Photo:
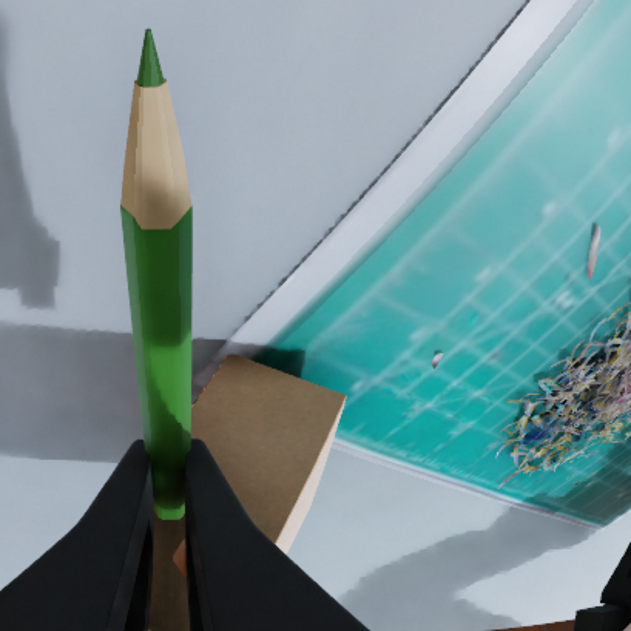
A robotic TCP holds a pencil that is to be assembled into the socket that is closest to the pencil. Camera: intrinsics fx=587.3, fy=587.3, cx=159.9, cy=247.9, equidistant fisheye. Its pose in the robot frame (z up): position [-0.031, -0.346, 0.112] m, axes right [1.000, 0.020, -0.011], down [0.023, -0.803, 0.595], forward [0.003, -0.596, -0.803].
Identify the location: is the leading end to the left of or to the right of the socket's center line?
Left

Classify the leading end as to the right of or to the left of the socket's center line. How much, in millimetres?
6 mm left

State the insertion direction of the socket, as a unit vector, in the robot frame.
[0.05, -1.00, 0.00]

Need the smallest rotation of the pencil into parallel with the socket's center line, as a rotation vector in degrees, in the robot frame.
[-4, 0, 0]

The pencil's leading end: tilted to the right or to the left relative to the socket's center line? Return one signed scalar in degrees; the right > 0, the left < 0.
0

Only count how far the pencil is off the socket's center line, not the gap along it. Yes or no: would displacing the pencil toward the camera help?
Yes

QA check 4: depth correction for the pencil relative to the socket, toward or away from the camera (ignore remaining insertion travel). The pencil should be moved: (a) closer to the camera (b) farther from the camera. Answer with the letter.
a

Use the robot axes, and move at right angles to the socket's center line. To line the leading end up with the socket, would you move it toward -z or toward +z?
+z

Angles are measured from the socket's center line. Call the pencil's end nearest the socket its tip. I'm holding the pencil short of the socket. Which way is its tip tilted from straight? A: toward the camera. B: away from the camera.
B
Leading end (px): (170, 504)
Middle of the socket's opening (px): (199, 557)
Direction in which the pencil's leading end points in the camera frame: [0.03, 0.76, 0.65]
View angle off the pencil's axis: 25°
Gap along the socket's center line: 9 mm
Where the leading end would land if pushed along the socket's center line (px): (171, 524)
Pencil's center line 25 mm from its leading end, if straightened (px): (167, 437)
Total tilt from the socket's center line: 4°
